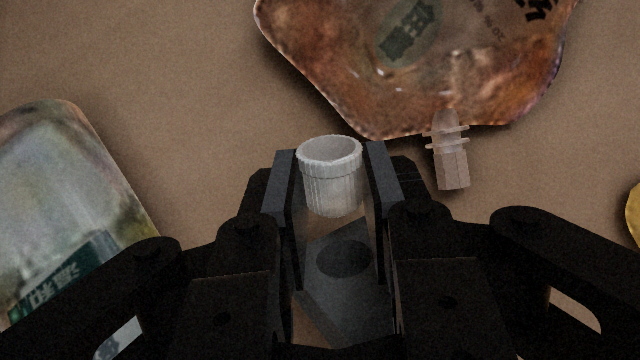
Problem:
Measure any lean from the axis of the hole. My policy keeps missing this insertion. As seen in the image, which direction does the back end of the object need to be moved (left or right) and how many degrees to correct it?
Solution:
Left, 4 degrees
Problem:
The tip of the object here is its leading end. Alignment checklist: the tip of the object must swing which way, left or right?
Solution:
right
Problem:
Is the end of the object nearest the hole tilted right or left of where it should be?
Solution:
left
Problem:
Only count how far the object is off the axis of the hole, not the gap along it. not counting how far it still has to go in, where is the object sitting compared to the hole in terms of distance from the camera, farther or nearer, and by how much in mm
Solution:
farther, 2 mm
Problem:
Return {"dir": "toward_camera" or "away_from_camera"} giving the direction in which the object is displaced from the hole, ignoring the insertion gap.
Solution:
{"dir": "away_from_camera"}
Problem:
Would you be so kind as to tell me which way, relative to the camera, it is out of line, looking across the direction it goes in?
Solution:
Away from the camera
